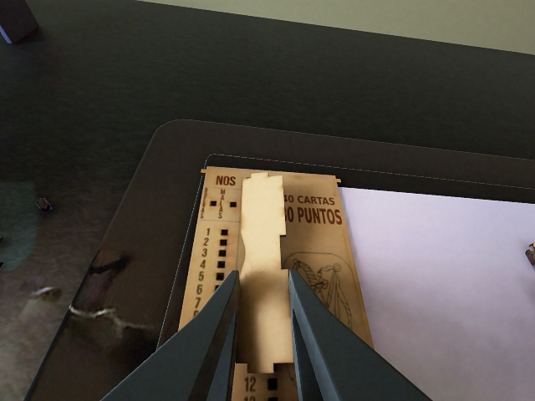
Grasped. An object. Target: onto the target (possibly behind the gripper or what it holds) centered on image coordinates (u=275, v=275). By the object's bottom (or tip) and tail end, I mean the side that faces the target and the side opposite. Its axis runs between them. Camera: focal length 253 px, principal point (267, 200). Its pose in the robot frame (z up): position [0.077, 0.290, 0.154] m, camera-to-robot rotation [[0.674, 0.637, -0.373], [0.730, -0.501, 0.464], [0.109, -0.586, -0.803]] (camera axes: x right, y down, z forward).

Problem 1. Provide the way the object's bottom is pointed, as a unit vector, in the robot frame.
[0.08, 0.23, -0.97]
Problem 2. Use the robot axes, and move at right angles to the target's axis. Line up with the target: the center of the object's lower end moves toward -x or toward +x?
+x
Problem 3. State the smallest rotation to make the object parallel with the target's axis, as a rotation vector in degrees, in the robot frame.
[-13, 5, 0]
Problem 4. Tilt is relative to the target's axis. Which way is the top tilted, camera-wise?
Toward the camera.
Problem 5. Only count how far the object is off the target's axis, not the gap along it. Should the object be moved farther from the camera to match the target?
No
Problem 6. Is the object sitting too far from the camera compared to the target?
Yes
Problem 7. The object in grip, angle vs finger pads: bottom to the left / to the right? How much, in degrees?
Can't tell exactly from this view: probably between 20 degrees left and 17 degrees right. I'd look again from closer, or from another side.
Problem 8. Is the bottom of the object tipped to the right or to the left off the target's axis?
Right
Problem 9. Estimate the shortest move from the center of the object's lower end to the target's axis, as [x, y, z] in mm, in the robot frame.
[8.9, 1.0, 0.0]
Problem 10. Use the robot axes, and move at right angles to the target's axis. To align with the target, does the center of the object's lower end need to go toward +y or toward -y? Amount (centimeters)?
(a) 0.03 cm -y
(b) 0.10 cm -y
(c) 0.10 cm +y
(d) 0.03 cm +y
c
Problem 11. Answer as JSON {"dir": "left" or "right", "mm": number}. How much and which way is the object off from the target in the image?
{"dir": "left", "mm": 8.2}
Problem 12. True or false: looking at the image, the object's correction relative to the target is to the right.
True
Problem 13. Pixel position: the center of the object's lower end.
(264, 254)
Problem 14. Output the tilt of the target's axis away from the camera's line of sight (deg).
21 degrees
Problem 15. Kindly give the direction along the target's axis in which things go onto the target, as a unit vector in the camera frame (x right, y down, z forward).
[-0.11, 0.59, 0.80]
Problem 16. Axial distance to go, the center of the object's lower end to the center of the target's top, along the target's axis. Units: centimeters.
1.08 cm
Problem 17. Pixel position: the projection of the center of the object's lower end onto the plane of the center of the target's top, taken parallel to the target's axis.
(261, 263)
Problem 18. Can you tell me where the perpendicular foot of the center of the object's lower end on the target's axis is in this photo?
(278, 267)
